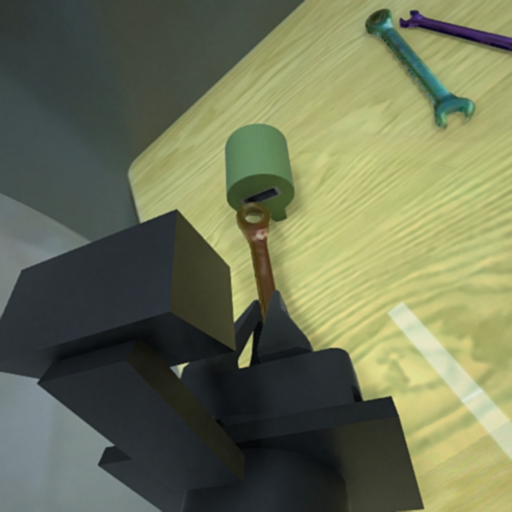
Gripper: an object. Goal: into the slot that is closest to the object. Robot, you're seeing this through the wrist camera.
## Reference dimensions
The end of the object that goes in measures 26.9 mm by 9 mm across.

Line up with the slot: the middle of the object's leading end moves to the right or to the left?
right
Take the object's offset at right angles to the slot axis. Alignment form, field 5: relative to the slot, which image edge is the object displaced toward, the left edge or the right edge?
Left edge
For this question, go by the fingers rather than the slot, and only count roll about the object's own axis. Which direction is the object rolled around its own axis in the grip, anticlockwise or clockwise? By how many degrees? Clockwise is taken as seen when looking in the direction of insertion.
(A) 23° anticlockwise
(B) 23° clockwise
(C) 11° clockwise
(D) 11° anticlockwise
B
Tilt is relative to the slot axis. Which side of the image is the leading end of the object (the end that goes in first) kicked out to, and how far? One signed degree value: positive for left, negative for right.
5°
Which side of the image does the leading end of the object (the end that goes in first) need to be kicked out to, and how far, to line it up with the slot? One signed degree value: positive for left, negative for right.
-5°
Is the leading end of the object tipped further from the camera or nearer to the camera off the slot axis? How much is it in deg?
further, 3°
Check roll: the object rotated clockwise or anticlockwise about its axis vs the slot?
clockwise
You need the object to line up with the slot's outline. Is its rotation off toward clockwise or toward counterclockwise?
It's off toward clockwise.
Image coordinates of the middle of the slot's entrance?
x=260, y=197
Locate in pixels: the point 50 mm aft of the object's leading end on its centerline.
x=260, y=258
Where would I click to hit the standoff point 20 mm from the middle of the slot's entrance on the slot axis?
x=262, y=217
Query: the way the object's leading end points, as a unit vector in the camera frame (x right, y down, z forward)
[-0.15, -0.86, 0.49]
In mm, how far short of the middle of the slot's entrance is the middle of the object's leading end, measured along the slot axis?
7 mm
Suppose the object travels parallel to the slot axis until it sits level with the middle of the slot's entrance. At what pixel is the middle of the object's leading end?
x=250, y=198
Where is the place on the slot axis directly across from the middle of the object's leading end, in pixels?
x=261, y=203
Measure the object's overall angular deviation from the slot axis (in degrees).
6°
